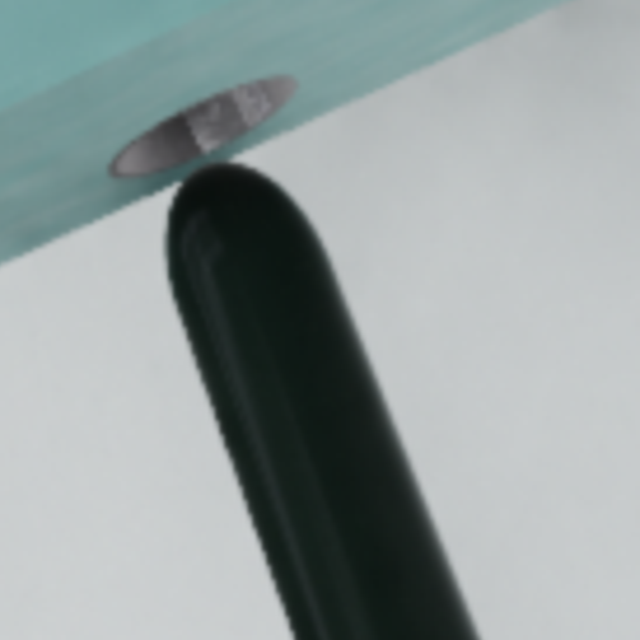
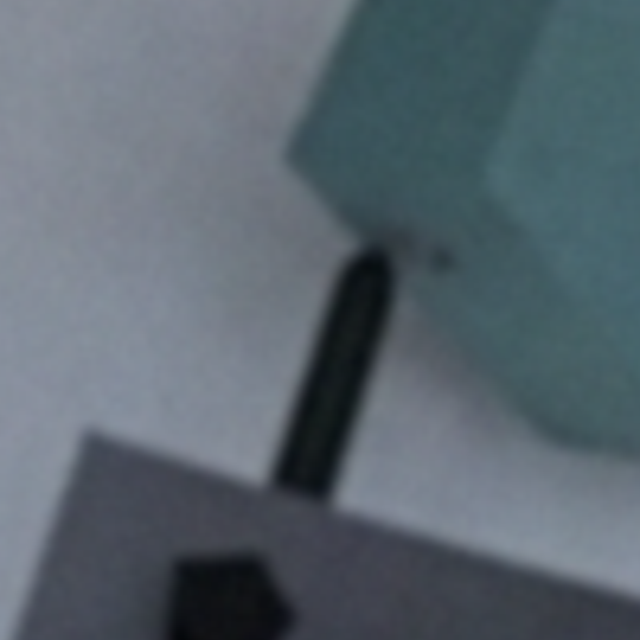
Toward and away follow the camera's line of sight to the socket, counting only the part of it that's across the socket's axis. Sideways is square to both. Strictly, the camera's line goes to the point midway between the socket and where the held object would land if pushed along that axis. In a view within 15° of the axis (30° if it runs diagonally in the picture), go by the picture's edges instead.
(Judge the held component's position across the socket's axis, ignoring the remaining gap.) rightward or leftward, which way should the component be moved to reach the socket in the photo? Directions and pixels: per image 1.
rightward

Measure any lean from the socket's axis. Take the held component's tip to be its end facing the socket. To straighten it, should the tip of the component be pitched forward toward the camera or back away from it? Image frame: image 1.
The tip should be pitched forward toward the camera.

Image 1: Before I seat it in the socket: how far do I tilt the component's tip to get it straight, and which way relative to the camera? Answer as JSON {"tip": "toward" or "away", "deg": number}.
{"tip": "toward", "deg": 12}

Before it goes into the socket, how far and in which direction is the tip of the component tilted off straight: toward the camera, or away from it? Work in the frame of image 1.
12° away from the camera

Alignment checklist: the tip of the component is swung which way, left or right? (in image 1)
right

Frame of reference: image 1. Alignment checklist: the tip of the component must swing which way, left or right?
left

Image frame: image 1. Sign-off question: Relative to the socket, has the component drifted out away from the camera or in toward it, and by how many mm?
Out away from the camera, 5.0 mm

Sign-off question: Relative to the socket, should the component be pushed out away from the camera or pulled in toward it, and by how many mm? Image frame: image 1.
In toward the camera, 5.0 mm

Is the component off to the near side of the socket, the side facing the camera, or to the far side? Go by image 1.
far
